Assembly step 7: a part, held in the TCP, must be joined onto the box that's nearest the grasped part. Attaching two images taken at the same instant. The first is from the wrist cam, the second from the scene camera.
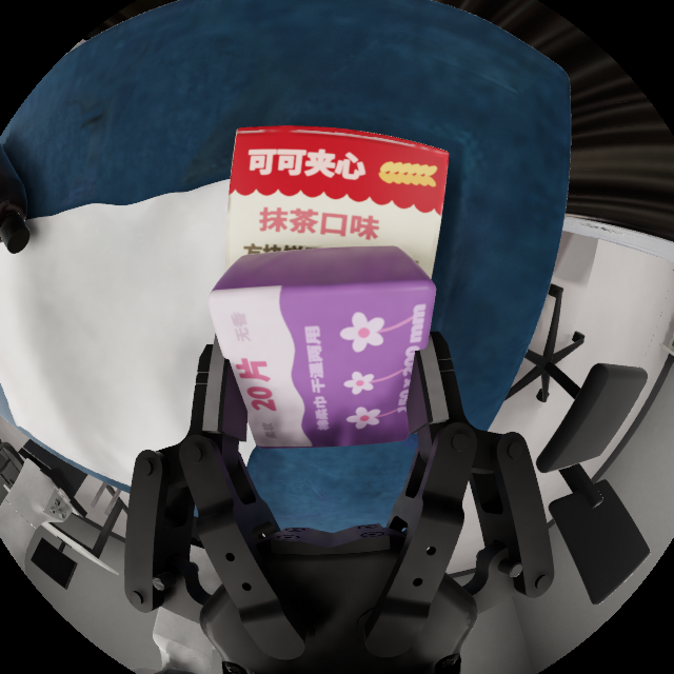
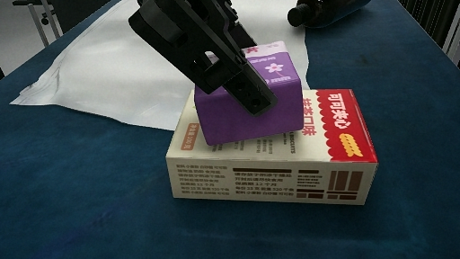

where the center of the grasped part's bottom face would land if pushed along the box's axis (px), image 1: x=322, y=321
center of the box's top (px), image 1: x=326, y=291
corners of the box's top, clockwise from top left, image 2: x=190, y=87, x=352, y=88, x=380, y=164, x=162, y=157
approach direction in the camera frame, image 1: [-0.02, -0.43, 0.90]
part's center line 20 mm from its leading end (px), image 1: x=321, y=352
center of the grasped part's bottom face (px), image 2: x=249, y=112
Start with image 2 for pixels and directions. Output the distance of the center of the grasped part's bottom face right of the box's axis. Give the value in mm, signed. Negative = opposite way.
-15.6
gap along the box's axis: 6.1 mm
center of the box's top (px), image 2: x=268, y=119
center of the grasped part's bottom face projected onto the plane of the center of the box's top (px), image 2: x=249, y=118
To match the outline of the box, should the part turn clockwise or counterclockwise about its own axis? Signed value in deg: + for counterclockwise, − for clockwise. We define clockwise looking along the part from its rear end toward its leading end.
-8.9
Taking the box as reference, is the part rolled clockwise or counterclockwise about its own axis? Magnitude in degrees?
8.9 deg counterclockwise
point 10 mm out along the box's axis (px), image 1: x=326, y=297
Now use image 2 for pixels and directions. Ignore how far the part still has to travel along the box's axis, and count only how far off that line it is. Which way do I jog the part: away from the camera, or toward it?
toward
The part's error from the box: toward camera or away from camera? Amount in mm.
Away from camera, 1.0 mm.
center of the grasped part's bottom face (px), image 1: x=322, y=326
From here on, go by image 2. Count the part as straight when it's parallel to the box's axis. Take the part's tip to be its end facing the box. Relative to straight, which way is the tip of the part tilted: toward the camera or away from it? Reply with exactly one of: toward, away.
away
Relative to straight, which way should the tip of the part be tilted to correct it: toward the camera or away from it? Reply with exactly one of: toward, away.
toward
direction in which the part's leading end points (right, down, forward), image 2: [0.19, 0.77, 0.61]
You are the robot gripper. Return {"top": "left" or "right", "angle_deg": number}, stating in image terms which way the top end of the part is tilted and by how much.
{"top": "left", "angle_deg": 7.4}
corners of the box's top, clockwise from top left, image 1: x=234, y=127, x=453, y=152, x=395, y=419, x=233, y=405
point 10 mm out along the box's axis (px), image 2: x=268, y=109
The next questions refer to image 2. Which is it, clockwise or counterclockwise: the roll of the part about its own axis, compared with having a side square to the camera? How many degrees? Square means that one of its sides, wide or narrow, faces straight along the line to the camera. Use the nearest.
0.7 deg clockwise
